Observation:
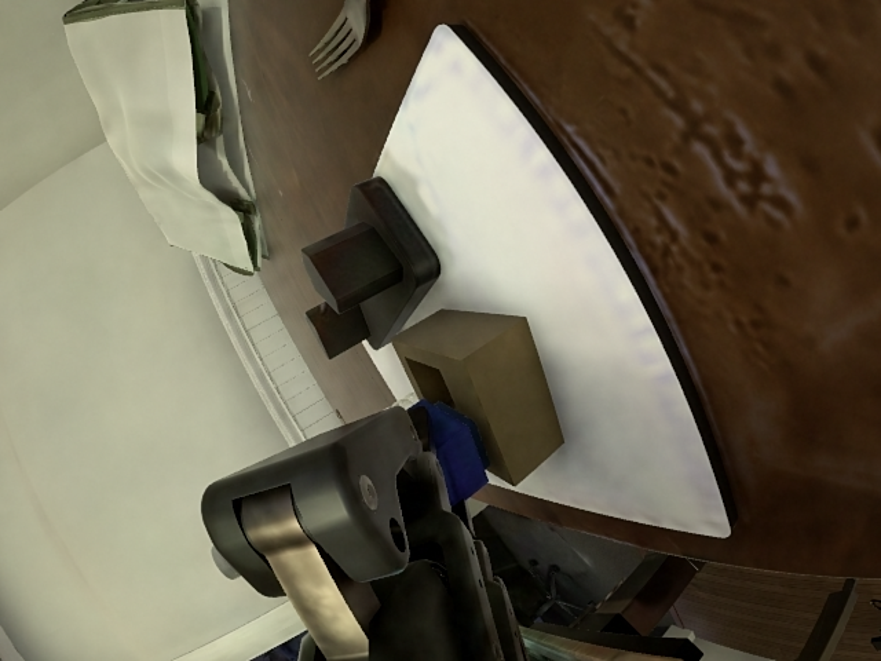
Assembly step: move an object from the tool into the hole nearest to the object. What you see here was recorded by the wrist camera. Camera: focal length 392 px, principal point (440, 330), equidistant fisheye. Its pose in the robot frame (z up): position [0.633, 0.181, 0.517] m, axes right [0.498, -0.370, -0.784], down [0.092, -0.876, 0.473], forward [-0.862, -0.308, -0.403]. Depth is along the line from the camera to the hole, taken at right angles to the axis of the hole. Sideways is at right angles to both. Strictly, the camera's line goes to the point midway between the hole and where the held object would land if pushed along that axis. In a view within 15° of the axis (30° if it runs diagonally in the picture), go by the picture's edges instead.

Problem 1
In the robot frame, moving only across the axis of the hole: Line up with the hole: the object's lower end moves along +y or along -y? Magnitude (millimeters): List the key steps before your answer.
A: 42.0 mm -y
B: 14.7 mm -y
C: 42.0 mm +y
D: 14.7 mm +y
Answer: Move toward the bottom of the picture ≈ -21.1 mm, along [0.52, -0.85, 0.00]
Move to the far side ≈ 6.3 mm, along [-0.85, -0.52, 0.00]
y: -21.1 × -0.85 + 6.3 × -0.52 = 14.7 mm
Answer: D

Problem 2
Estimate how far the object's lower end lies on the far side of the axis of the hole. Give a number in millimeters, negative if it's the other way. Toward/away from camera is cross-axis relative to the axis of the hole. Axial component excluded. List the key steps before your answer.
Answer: Leading end at (464, 433), hole at (434, 394)
Gap along the axis ≈ 1.4 mm
Pushed straight in, it lands at (467, 431)
Its miss has a component of 4.6 px to the near side
Scale that way ≈ 0.74 px/mm
Offset = 4.6 / 0.74 = 6.2 mm
Answer: -6.2

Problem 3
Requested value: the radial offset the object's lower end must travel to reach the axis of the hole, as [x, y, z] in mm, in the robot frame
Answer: [-16.3, 14.8, 0.0]

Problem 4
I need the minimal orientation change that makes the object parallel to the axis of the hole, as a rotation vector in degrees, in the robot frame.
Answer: [0, -1, 0]

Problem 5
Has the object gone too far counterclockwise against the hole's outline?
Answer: No

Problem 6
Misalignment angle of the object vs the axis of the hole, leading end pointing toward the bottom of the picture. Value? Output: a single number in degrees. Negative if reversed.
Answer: -1

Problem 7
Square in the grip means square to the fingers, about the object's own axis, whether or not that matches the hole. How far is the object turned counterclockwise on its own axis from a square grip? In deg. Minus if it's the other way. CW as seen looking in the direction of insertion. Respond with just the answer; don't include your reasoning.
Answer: -7

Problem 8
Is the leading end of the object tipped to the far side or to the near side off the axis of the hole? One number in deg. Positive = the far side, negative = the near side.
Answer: 1

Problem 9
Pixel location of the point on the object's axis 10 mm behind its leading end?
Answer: (445, 447)

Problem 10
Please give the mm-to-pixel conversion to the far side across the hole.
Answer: 0.7

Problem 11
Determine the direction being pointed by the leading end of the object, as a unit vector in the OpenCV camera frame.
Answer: [0.78, -0.48, 0.41]

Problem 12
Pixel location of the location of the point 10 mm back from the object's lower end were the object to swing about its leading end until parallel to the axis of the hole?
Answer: (445, 447)

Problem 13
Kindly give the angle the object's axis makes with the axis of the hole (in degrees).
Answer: 1

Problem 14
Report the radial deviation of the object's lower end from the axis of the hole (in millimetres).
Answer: 22.0
